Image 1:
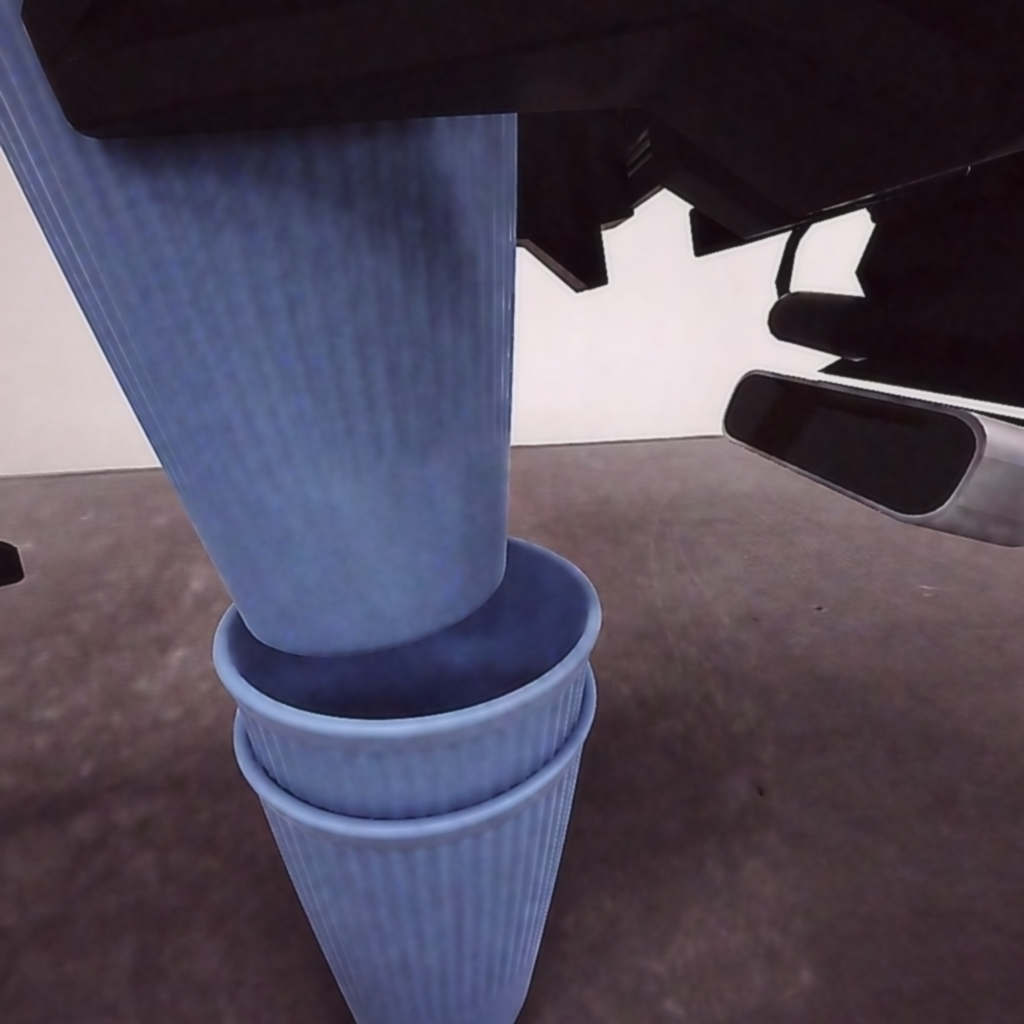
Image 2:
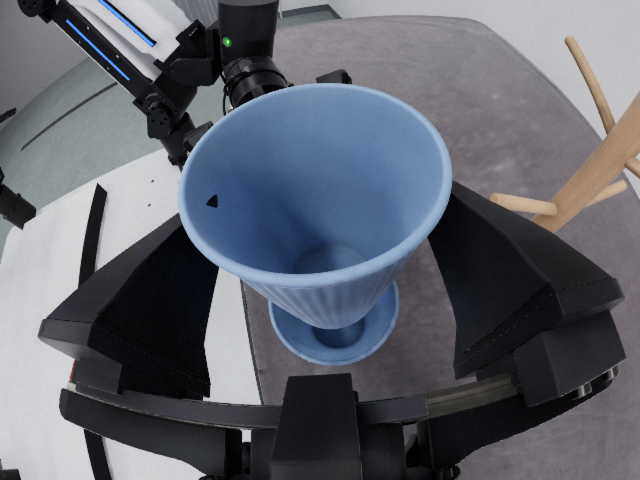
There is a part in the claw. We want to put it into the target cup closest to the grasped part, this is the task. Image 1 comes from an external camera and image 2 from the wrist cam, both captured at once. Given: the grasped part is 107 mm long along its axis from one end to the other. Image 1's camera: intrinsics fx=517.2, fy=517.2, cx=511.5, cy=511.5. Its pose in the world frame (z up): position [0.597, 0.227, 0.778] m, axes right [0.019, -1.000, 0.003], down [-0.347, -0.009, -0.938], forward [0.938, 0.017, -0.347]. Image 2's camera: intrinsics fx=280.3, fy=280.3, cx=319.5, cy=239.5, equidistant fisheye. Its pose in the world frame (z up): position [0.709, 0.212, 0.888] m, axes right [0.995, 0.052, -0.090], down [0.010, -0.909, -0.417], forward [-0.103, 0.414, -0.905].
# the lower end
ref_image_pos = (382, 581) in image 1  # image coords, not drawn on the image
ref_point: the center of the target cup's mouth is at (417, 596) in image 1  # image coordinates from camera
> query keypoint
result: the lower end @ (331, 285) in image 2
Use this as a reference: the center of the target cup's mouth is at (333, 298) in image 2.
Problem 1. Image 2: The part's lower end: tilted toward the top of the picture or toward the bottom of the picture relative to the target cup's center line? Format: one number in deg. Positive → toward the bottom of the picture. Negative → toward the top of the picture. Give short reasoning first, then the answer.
Lower end at (331, 285)
50 mm back along its center line: (324, 245)
If it were straight, that would be at (325, 255)
The difference has a component of 10.1 px toward the top of the picture
At about 2.06 px/mm, that's 10.1 / 2.06 = 4.9 mm
Its back end leans asin(4.9 / 50) = 6° that way, so its lower end points toward the bottom of the picture
Final answer: 6
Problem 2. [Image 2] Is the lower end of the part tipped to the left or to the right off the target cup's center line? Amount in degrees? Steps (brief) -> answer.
Lower end at (331, 285)
50 mm back along its center line: (324, 245)
If it were straight, that would be at (325, 255)
The difference has a component of 0.9 px to the left
At about 2.22 px/mm, that's 0.9 / 2.22 = 0.4 mm
Its back end leans asin(0.4 / 50) = 0° that way
Final answer: 0 deg
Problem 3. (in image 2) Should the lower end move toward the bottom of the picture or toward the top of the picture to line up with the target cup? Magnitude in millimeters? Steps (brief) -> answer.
Lower end at (331, 285), target cup at (333, 298)
Gap along the axis ≈ 4.2 mm
Pushed straight in, it lands at (331, 286)
Its miss has a component of 11.8 px toward the top of the picture
Scale that way ≈ 1.55 px/mm
Offset = 11.8 / 1.55 = 7.6 mm
Final answer: down, 7.6 mm
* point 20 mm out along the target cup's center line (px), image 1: (412, 514)
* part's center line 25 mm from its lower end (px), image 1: (359, 475)
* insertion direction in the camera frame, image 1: [0.00, 0.94, 0.35]
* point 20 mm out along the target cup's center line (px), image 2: (331, 290)
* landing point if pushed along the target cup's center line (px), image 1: (383, 598)
